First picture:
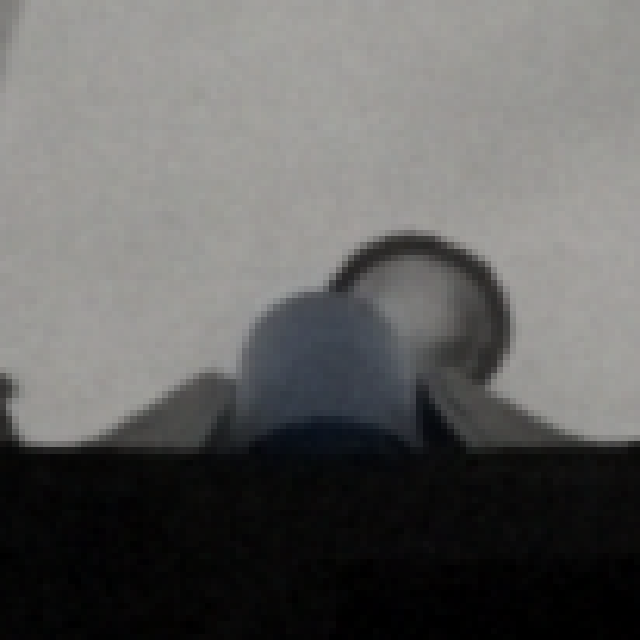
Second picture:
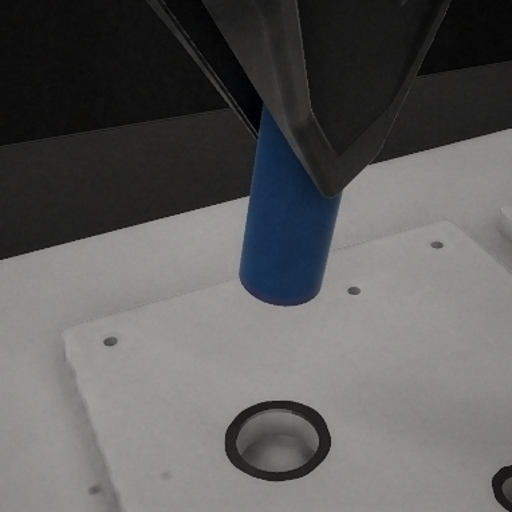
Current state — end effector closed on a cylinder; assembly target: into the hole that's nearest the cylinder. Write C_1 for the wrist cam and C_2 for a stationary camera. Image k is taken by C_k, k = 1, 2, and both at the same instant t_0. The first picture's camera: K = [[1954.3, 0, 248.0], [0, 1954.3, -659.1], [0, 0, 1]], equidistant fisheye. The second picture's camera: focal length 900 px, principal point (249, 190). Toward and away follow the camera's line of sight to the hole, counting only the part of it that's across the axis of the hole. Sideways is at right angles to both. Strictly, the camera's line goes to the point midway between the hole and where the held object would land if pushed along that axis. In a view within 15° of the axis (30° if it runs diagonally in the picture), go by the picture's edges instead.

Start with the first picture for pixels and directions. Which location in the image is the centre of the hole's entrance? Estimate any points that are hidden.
(415, 325)

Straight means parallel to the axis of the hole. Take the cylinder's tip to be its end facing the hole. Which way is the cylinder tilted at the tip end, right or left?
Left

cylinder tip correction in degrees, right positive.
7

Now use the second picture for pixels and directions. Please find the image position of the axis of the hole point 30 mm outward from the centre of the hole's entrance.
(273, 326)

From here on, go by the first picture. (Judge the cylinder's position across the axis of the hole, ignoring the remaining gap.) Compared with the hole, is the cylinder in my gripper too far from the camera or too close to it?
It's too close to the camera.

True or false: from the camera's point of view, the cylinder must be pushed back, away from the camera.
True

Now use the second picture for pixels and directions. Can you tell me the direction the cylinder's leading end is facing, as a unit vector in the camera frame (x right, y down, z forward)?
[-0.12, 0.79, 0.60]

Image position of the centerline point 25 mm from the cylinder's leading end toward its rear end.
(299, 173)

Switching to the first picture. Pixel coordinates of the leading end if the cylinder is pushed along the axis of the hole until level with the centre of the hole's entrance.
(375, 278)

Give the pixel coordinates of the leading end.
(323, 368)

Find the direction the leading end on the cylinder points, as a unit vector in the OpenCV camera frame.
[0.03, 0.29, 0.96]

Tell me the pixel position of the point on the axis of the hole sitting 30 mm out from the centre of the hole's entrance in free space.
(378, 405)

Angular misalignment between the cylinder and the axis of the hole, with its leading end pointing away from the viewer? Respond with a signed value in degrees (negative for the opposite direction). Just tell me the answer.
8

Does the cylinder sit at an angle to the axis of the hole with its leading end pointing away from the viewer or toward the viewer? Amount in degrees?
away, 8°

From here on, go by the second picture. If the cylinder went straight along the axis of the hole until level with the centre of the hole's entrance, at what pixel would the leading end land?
(284, 413)

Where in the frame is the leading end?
(280, 278)

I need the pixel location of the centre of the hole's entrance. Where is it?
(277, 439)

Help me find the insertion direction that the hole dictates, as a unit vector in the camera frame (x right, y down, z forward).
[0.04, 0.85, 0.52]
